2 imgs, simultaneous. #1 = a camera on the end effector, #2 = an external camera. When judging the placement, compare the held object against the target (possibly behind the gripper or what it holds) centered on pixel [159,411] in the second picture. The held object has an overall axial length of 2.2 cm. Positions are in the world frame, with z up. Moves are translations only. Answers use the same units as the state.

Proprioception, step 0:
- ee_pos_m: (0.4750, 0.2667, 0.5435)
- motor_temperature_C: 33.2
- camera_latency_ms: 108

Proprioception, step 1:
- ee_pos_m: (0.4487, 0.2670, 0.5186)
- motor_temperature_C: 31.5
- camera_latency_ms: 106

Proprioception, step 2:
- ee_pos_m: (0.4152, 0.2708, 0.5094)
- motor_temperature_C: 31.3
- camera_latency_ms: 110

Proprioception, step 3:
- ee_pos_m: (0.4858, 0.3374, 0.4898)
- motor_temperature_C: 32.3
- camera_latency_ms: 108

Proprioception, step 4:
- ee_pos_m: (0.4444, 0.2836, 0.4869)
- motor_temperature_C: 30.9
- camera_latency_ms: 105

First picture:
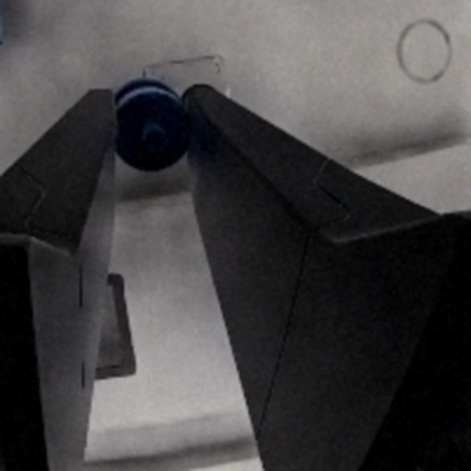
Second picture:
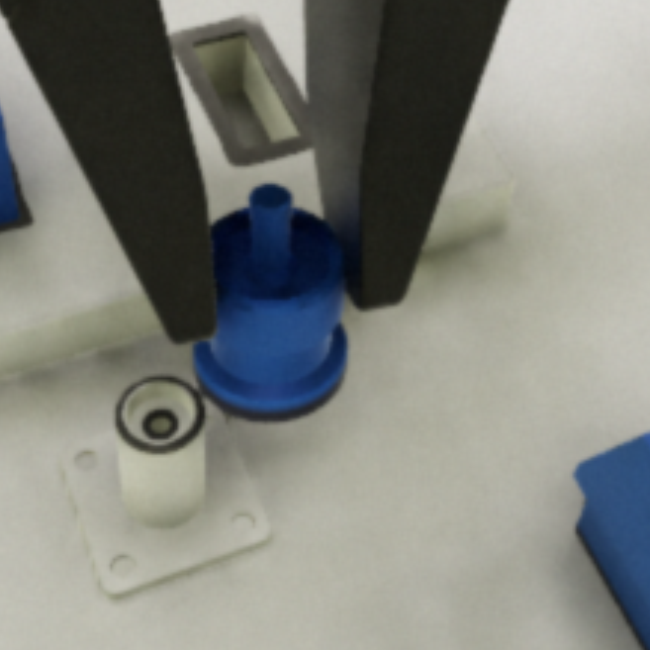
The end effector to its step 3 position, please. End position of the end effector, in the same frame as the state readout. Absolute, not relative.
(0.4858, 0.3374, 0.4898)
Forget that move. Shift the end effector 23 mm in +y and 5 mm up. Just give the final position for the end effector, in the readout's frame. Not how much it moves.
(0.4444, 0.3066, 0.4919)
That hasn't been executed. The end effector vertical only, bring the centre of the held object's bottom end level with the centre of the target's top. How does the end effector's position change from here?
(0.0000, 0.0000, -0.0016)
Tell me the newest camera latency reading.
105 ms
